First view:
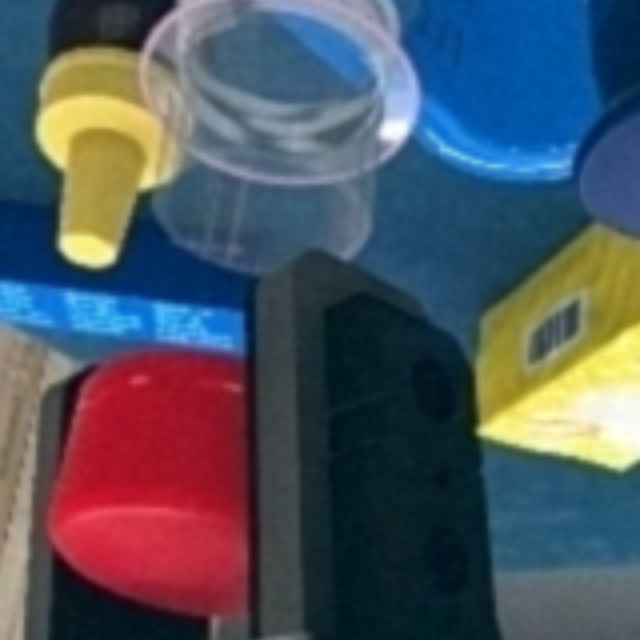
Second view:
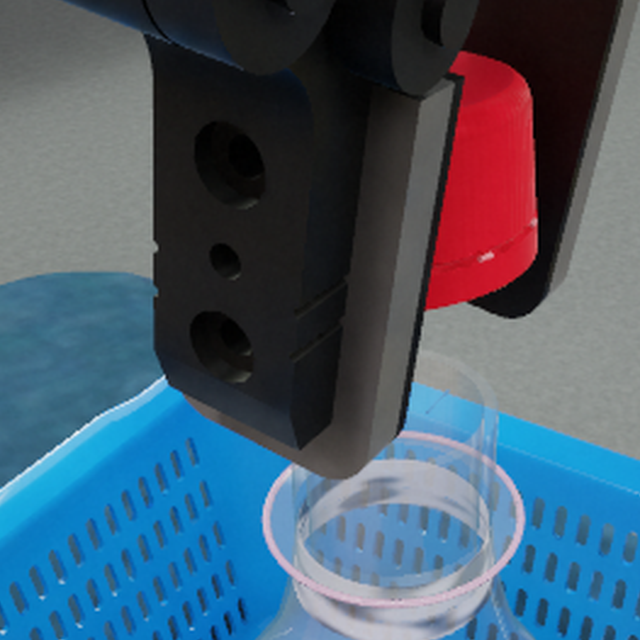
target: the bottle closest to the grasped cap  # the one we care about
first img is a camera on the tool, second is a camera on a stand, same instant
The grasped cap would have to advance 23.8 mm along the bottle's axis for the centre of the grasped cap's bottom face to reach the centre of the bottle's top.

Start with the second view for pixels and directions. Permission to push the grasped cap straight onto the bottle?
No. Swing the grasped cap's tail end 4° right and 8° toward the camera, pivoting on its leading end. Shift the grasped cap 6.4 mm away from the camera. Then guide it straight on.

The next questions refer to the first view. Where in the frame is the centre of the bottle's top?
(261, 217)

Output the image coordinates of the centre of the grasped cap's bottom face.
(216, 429)

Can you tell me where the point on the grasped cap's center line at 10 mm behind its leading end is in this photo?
(199, 509)

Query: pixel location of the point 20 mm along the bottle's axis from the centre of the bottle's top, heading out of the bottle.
(238, 377)

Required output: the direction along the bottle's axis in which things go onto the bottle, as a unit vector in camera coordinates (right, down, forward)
[0.12, -0.94, 0.33]

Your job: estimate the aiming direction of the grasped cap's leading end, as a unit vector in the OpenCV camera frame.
[0.16, -0.87, 0.47]

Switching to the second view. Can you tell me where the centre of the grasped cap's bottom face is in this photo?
(385, 253)

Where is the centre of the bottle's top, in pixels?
(393, 405)

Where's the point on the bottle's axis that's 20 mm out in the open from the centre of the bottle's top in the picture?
(391, 255)

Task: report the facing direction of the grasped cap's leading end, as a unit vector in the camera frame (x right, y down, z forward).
[0.06, 0.85, 0.52]

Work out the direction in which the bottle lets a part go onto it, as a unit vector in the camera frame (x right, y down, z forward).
[-0.01, 0.78, 0.63]

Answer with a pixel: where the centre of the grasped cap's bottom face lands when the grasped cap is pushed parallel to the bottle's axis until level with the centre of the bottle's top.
(387, 439)

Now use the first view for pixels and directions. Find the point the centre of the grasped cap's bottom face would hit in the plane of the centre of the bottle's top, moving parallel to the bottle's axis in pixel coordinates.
(244, 245)

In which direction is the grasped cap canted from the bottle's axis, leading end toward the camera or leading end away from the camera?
Away

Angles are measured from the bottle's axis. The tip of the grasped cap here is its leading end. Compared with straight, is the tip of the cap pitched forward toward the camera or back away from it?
The tip is pitched back away from the camera.
